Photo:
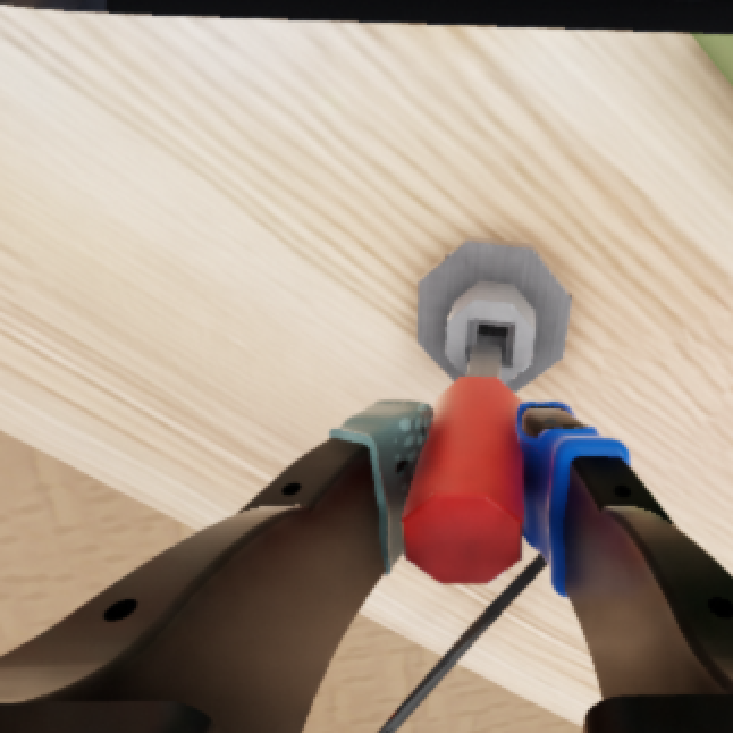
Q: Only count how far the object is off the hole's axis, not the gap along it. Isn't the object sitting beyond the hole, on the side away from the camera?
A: Yes
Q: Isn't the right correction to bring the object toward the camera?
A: Yes
